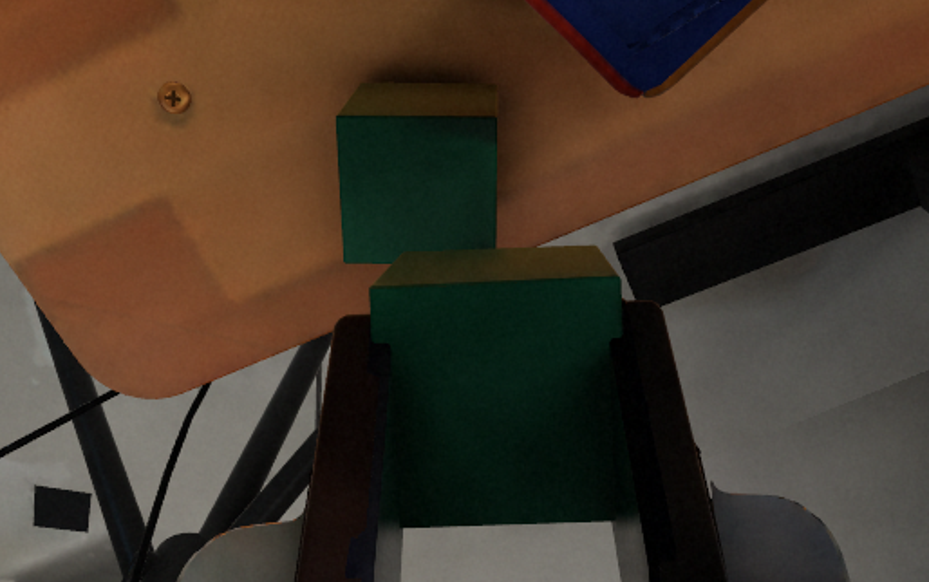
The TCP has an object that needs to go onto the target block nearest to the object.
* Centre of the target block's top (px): [417, 193]
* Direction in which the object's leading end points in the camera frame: [0.00, -0.07, 1.00]
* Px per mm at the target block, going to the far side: 5.1
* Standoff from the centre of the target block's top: 36.3 mm
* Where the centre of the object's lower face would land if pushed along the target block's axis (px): [502, 249]

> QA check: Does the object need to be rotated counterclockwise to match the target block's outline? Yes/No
No

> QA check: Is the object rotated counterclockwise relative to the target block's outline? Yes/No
Yes

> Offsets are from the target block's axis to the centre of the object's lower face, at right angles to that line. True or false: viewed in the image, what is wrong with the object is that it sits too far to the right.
True

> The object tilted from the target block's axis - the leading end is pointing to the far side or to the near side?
Far side

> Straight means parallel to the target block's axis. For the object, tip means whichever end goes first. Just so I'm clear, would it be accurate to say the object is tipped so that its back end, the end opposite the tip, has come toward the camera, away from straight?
Yes

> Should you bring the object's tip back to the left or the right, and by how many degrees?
The left, 3°

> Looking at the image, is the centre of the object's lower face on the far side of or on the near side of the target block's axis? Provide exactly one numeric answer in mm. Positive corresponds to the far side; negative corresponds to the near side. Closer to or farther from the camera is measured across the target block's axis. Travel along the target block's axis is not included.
9.3

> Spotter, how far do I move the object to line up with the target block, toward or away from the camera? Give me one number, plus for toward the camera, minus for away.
+9.3 mm
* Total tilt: 16°
